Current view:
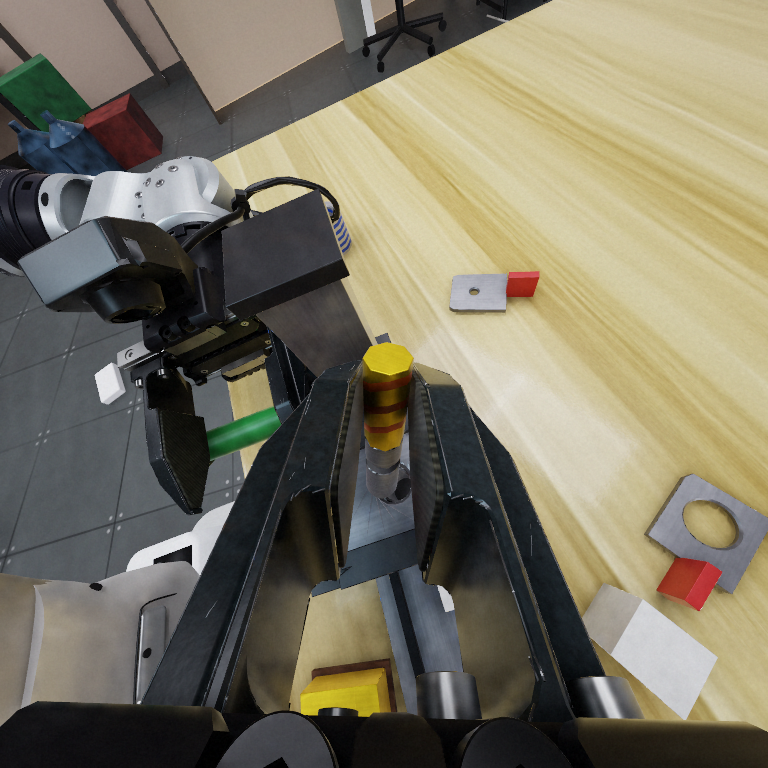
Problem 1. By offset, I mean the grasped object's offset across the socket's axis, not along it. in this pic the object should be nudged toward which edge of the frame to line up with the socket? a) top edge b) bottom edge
a
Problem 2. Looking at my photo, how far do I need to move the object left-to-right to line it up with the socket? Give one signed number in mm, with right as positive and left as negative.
+3.0 mm
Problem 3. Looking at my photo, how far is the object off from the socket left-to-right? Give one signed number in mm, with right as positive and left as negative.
-3.0 mm
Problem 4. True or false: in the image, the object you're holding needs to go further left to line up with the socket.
False
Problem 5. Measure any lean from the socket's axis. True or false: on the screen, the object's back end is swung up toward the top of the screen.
True
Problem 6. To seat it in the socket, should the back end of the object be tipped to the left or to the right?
left
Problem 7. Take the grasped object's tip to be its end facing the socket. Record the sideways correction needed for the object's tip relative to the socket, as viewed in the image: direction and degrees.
Right, 13.8°
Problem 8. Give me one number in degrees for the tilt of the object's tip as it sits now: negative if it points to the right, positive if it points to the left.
+13.8°
